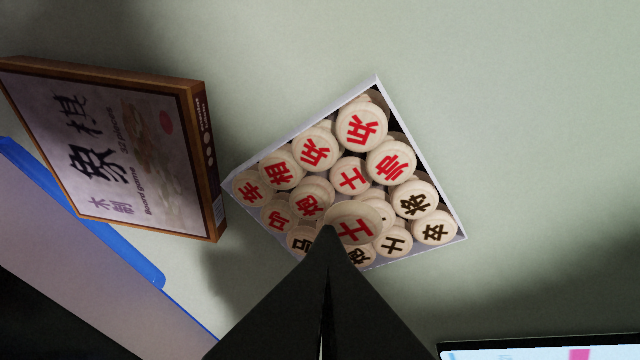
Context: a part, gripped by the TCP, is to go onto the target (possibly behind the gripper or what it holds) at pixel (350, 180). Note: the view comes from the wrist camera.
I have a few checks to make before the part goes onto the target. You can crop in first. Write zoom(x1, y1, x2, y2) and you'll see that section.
zoom(280, 80, 430, 230)
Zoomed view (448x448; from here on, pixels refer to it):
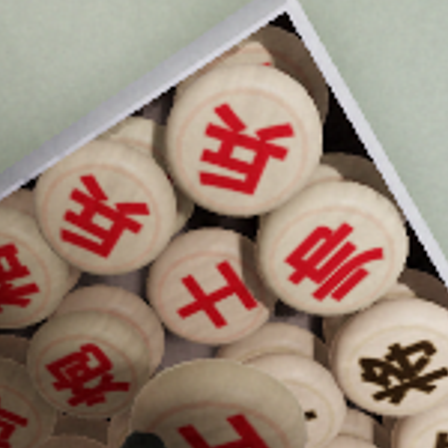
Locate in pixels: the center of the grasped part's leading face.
(218, 409)
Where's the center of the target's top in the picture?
(210, 298)
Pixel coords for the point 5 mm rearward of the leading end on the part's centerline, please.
(216, 435)
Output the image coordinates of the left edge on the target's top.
(149, 294)
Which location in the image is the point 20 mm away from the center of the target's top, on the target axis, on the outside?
(205, 359)
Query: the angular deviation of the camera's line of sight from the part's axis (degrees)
49
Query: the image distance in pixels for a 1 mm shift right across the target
5.0
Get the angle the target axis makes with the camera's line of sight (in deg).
33
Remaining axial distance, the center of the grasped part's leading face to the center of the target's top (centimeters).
3.83 cm
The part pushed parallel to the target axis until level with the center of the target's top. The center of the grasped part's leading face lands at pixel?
(225, 280)
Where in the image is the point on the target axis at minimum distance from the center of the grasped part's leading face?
(198, 429)
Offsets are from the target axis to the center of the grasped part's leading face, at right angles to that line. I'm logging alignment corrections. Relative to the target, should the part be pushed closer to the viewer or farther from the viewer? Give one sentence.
It should be pushed farther from the viewer.
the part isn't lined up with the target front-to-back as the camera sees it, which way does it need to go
back, away from the camera
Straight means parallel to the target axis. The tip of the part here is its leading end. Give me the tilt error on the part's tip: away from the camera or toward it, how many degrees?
Toward the camera, 8°
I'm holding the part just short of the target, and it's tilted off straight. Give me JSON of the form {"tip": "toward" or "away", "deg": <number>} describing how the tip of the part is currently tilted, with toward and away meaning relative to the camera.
{"tip": "toward", "deg": 8}
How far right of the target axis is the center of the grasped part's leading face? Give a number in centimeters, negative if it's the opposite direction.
0.28
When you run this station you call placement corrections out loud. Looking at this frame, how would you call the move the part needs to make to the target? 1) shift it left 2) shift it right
1
